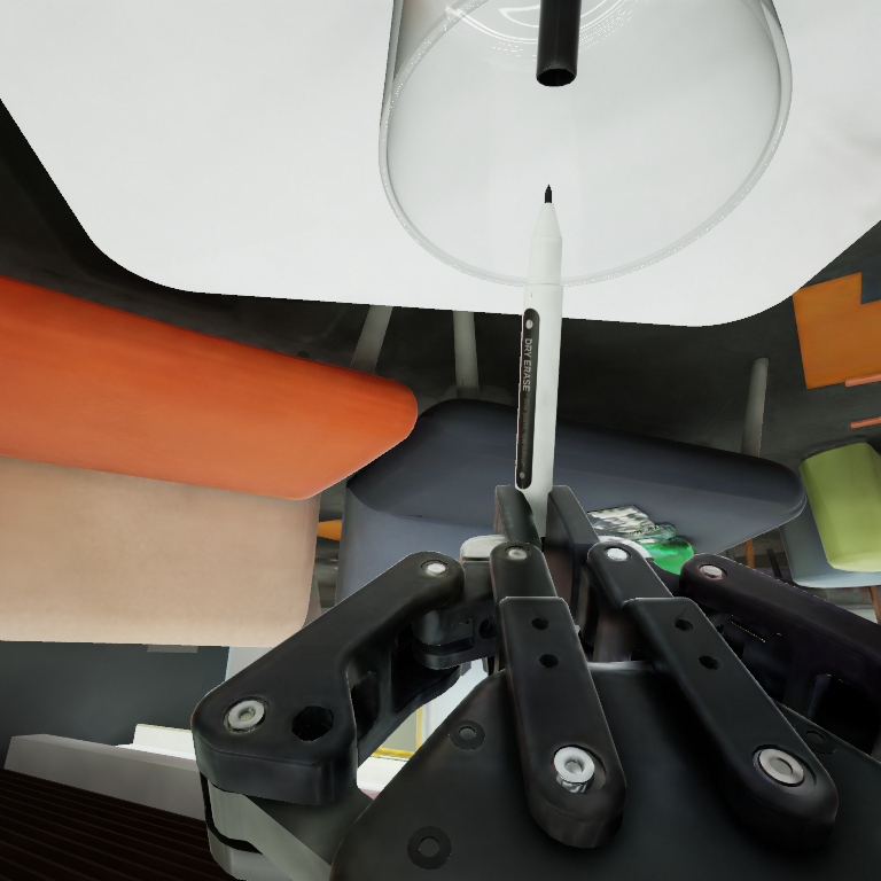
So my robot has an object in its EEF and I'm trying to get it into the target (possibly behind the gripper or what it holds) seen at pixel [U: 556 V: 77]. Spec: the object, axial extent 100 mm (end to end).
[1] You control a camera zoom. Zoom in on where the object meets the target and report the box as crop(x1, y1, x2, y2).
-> crop(440, 30, 710, 300)
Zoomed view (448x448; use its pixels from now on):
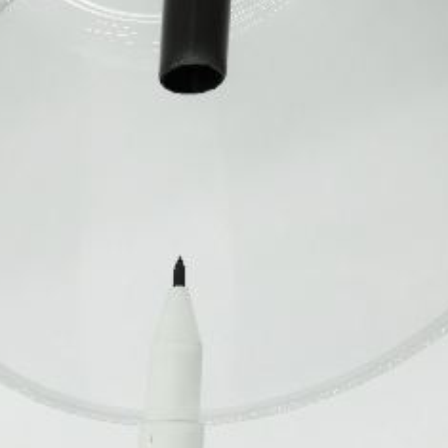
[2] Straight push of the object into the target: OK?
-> No. Swing the object's rear end 3.8 deg nearer to the camera, pivoting on its leading end. Then slide it straight in.
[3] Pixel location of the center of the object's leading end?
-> (180, 254)
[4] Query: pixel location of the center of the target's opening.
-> (192, 79)
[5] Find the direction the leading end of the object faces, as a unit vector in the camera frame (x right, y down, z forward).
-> [0.02, -0.98, -0.20]
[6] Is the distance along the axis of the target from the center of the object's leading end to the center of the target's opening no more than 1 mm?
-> no
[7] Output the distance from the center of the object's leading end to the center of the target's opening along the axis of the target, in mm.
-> 25 mm
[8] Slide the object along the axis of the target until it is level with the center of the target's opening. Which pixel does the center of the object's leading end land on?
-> (190, 80)
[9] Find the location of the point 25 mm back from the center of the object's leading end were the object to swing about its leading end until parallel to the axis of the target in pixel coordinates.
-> (171, 417)
